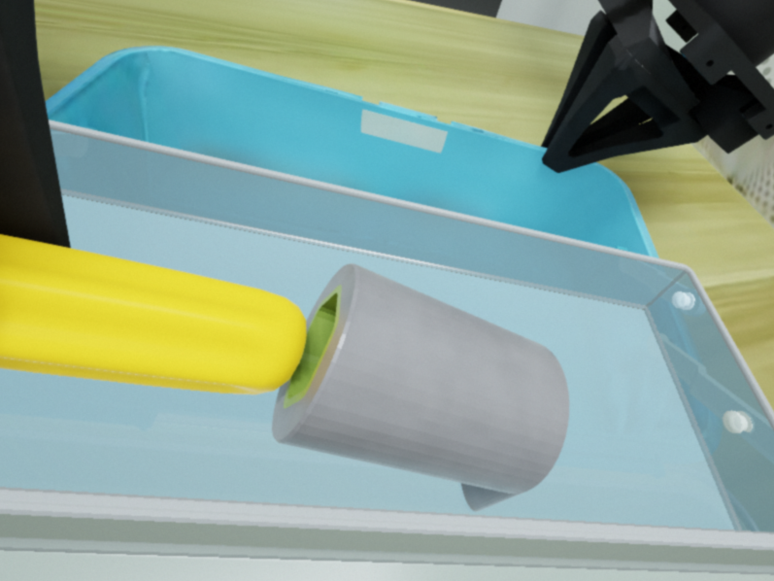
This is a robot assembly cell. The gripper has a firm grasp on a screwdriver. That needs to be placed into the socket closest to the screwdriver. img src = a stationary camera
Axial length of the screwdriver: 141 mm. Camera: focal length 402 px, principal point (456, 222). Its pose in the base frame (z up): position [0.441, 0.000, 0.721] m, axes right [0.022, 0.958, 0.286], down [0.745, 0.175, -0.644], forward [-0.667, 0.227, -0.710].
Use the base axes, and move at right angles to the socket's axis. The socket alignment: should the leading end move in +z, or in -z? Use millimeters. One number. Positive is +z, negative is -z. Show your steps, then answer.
Move down in the image ≈ -1.6 mm, along [0.90, -0.21, -0.38]
Move away from the camera ≈ -4.3 mm, along [-0.42, -0.27, -0.86]
z: -1.6 × -0.38 + -4.3 × -0.86 = 4.3 mm
Final answer: 4.3
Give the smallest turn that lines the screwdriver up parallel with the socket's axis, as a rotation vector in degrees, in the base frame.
[-5, -2, -6]
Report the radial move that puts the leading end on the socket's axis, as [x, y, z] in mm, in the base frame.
[0.4, 1.5, 4.3]
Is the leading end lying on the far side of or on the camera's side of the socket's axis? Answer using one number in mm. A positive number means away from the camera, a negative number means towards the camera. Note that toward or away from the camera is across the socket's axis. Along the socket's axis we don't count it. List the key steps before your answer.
Leading end at (300, 349), socket at (313, 343)
Gap along the axis ≈ 0.8 mm
Pushed straight in, it lands at (304, 350)
Its miss has a component of 5.0 px away from the camera
Scale that way ≈ 1.17 px/mm
Offset = 5.0 / 1.17 = 4.3 mm
Final answer: 4.3
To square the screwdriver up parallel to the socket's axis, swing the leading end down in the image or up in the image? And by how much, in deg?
down, 8°
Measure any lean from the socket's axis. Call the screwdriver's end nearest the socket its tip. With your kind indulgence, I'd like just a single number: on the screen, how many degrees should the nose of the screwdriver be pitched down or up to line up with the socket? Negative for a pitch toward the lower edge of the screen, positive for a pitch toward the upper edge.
-8°
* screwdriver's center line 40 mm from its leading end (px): (23, 304)
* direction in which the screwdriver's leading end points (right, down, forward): [0.85, 0.30, 0.43]
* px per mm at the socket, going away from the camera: 1.2
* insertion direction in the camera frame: [0.81, 0.43, 0.40]
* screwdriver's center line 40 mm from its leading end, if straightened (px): (43, 267)
